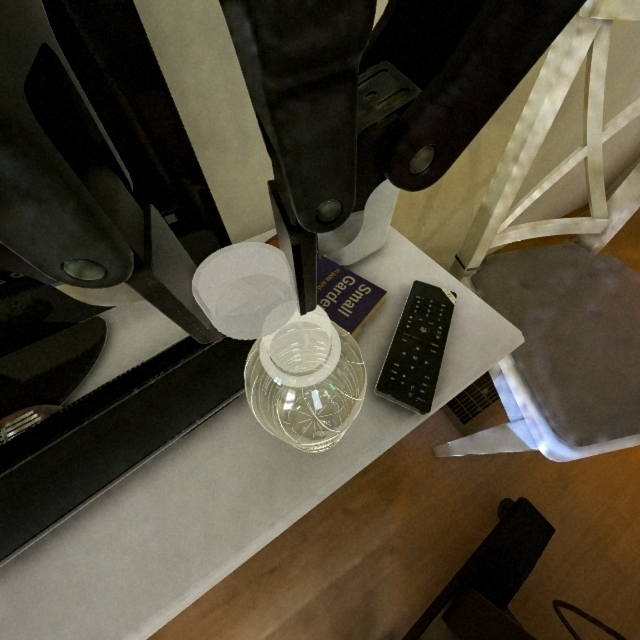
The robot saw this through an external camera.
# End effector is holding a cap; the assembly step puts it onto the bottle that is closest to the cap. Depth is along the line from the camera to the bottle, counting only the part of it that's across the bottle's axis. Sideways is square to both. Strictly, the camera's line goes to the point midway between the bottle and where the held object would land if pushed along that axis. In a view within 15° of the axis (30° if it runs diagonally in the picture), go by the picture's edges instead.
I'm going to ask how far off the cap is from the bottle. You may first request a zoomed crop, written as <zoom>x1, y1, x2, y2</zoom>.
<zoom>160, 190, 430, 460</zoom>
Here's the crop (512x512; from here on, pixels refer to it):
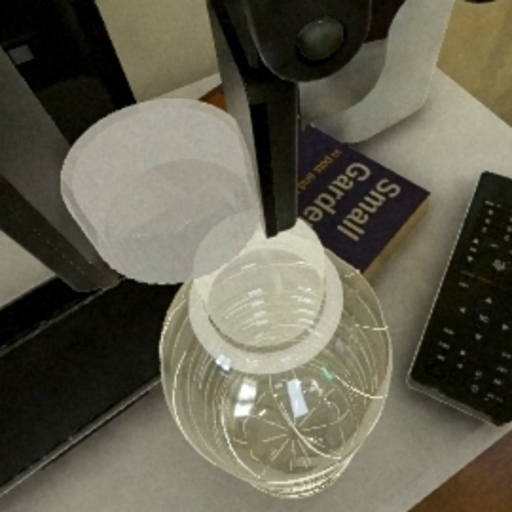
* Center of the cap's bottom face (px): [178, 212]
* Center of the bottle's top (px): [259, 262]
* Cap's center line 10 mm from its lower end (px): [162, 172]
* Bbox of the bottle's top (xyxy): [192, 208, 325, 324]
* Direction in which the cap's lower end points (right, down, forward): [0.03, 0.55, 0.83]
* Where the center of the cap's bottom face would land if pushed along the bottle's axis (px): [187, 233]

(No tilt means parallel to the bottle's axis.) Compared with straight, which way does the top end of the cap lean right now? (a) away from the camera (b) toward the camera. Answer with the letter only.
a

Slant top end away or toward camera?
toward

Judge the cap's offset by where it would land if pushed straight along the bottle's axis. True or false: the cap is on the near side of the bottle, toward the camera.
False

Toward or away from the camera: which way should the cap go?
Toward the camera

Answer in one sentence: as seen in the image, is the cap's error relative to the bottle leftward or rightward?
Its error is leftward.

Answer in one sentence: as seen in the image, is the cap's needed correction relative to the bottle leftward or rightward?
Its needed correction is rightward.
